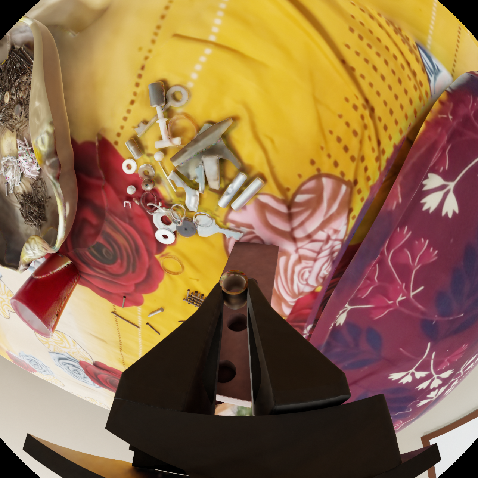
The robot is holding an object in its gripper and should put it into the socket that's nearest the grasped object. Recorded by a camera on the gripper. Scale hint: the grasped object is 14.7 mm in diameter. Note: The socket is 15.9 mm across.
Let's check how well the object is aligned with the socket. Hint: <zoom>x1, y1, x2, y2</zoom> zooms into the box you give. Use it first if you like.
<zoom>190, 260, 290, 360</zoom>
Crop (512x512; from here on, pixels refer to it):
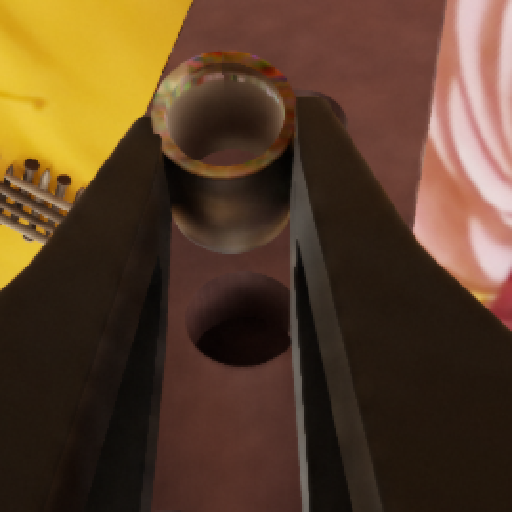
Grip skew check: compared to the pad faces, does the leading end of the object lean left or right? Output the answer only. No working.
right
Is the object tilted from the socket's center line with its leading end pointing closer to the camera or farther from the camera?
farther
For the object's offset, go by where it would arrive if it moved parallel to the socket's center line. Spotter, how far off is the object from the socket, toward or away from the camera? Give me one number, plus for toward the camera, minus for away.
+3 mm
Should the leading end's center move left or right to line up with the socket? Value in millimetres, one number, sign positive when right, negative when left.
1
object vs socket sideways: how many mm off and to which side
1 mm, left
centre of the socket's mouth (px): (243, 317)
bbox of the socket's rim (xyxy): [185, 271, 300, 366]
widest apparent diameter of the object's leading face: 127 px
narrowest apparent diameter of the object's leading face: 114 px
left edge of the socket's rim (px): (184, 320)
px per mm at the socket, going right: 7.3
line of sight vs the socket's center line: 33°
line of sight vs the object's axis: 24°
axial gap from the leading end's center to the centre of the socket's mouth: 30 mm
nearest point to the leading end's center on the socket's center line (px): (236, 177)
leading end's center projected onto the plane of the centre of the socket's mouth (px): (239, 333)
